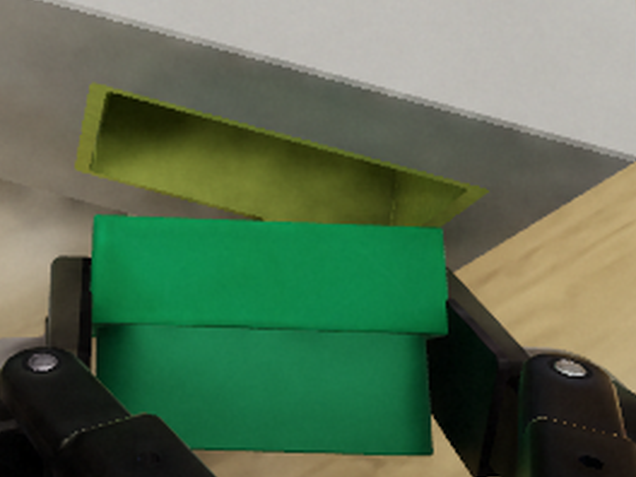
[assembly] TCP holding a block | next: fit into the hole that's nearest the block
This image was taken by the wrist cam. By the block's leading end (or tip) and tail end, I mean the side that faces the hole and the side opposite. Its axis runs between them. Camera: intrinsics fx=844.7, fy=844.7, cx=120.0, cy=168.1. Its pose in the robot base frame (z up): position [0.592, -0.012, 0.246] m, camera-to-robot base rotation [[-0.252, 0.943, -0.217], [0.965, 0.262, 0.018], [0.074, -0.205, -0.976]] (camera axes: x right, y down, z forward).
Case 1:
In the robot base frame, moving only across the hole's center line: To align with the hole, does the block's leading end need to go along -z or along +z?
+z

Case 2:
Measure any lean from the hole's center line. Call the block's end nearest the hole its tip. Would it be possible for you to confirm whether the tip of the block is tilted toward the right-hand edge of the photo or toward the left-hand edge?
It is tilted toward the left-hand edge.

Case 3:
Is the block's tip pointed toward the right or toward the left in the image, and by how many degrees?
Toward the left, 11°

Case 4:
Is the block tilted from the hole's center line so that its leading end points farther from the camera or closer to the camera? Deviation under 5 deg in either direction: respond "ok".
Closer

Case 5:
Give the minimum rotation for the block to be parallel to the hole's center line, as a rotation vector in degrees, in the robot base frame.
[3, -8, -12]

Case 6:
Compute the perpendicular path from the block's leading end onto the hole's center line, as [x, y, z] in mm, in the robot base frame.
[-0.8, -1.3, 3.6]

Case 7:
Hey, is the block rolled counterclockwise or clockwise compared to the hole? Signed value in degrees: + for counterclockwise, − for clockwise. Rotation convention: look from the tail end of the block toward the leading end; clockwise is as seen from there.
4

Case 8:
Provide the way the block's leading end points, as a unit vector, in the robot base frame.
[-0.97, -0.22, -0.07]

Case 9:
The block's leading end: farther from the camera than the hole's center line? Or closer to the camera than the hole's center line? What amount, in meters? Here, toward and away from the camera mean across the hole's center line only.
Farther, 0.0039 m
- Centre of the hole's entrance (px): (261, 179)
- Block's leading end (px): (253, 238)
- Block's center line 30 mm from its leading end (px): (255, 397)
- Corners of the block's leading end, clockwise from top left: (93, 214), (444, 227), (385, 258), (92, 247)
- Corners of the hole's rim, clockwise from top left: (106, 90), (469, 189), (388, 251), (88, 170)
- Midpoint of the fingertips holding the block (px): (246, 298)
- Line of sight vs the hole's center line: 64 deg
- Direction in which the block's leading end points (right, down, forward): [0.03, -0.96, 0.28]
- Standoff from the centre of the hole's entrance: 0.0111 m
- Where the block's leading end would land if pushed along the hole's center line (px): (262, 187)
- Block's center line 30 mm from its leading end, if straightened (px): (226, 389)
